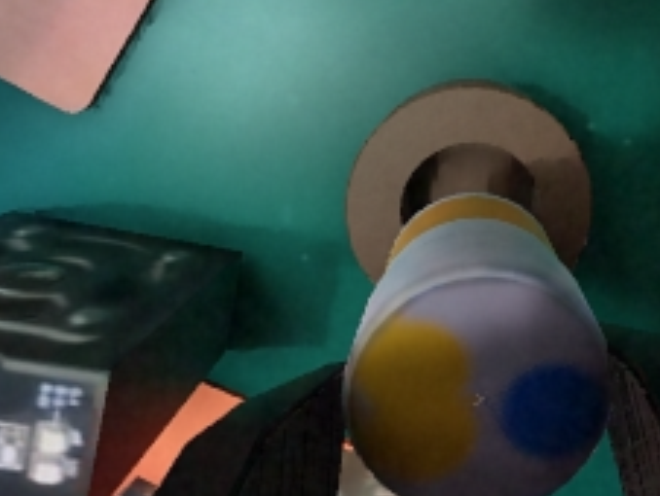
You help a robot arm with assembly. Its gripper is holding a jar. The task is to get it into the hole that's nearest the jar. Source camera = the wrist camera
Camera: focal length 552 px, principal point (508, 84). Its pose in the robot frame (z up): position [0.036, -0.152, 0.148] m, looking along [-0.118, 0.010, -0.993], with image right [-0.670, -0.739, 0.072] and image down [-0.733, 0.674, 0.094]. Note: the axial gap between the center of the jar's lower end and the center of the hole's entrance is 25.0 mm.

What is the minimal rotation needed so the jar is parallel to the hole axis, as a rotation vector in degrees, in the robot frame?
[-1, -1, 0]
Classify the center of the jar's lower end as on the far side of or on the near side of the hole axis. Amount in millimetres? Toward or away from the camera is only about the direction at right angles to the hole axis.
far side, 3.7 mm
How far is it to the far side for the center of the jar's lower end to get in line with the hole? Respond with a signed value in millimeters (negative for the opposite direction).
-3.7
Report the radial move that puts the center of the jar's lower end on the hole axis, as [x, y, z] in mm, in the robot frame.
[2.8, -2.4, 0.0]
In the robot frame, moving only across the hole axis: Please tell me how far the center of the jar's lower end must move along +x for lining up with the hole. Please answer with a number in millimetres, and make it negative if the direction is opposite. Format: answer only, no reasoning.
+2.8
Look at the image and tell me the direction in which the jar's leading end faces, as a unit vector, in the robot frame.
[-0.02, 0.01, -1.00]
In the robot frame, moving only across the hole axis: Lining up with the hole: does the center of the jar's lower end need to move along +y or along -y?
-y
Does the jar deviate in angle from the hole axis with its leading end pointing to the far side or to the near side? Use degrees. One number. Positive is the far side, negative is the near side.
+1
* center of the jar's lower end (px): (472, 269)
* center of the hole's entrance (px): (470, 209)
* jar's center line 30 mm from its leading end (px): (473, 358)
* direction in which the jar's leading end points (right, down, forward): [-0.07, -0.07, 0.99]
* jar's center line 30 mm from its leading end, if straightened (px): (473, 362)
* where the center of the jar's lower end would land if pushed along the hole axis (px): (471, 224)
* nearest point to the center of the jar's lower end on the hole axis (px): (471, 250)
